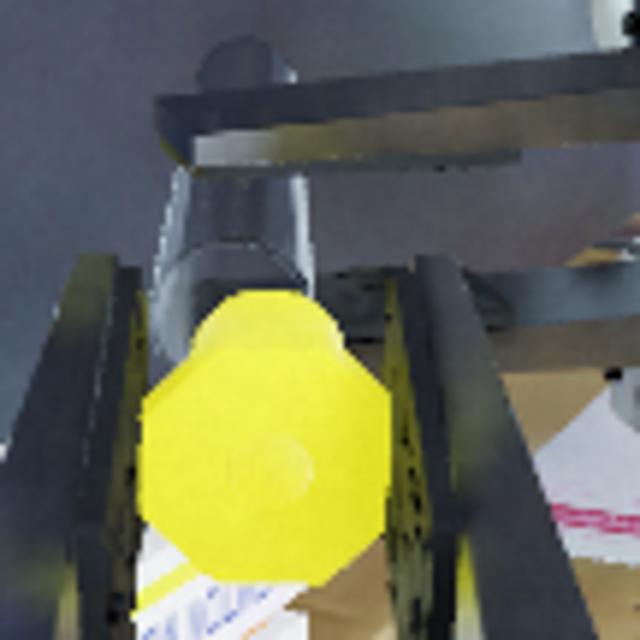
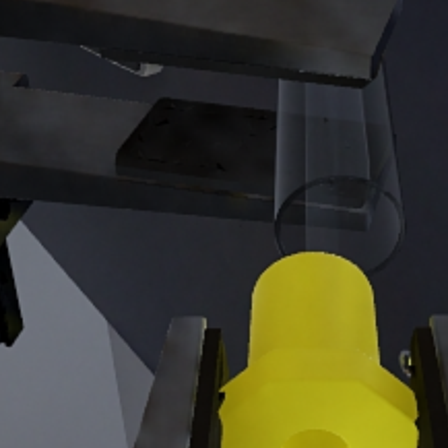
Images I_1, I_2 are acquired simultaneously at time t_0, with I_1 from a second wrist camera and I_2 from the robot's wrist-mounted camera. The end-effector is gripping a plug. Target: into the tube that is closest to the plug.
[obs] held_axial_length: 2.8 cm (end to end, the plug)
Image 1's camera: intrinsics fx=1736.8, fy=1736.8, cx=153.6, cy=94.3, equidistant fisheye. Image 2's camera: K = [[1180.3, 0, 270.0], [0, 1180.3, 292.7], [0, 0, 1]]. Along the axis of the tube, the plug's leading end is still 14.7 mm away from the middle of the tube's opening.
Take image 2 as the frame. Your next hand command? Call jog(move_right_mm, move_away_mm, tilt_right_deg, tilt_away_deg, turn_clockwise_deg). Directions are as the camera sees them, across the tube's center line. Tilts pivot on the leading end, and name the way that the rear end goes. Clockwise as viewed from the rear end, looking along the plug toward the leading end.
jog(4.1, 0.1, 0, 1, 0)
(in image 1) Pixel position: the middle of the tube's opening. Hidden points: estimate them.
[231, 317]
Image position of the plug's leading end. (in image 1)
[268, 361]
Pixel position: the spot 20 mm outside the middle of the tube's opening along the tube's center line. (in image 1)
[227, 379]
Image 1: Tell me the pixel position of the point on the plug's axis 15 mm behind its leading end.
[269, 415]
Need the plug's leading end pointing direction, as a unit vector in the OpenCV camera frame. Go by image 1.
[0.06, -0.20, 0.98]
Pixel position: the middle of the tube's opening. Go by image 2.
[340, 232]
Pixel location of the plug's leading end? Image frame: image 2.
[312, 298]
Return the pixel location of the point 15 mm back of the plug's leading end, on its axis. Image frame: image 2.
[313, 375]
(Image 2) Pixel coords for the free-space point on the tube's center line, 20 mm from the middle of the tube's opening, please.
[345, 323]
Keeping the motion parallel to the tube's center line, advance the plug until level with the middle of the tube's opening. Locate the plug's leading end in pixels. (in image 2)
[311, 233]
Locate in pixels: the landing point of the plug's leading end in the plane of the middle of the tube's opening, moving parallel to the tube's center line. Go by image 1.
[268, 317]
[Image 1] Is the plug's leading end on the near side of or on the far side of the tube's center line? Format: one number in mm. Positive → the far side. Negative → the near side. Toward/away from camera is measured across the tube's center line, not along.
0
